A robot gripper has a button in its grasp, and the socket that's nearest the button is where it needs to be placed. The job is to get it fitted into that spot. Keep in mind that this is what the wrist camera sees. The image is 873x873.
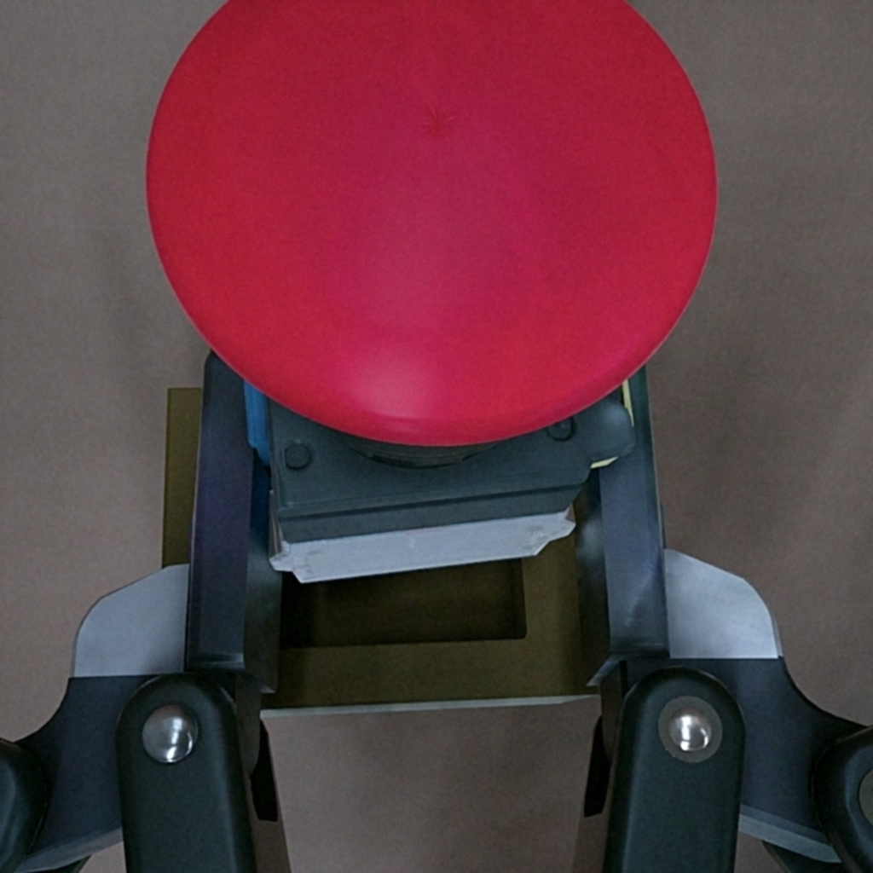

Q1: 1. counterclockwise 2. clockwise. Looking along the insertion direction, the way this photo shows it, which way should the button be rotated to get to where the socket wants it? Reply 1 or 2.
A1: 2

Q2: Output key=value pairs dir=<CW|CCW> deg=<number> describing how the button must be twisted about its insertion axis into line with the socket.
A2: dir=CW deg=5

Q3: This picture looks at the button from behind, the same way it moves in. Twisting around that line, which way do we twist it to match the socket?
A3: Clockwise.

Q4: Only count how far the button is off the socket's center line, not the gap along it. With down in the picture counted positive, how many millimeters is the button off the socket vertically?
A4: -5.8 mm

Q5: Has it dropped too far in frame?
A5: No

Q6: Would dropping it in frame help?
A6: Yes

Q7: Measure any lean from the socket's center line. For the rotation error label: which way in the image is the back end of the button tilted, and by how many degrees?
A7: Left, 2°

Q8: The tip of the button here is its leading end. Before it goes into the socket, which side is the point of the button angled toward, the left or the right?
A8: It's angled toward the right.

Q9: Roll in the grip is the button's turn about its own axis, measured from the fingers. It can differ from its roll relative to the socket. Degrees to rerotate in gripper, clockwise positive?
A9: +7°

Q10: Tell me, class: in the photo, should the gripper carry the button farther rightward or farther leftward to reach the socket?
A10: It should carry it farther leftward.
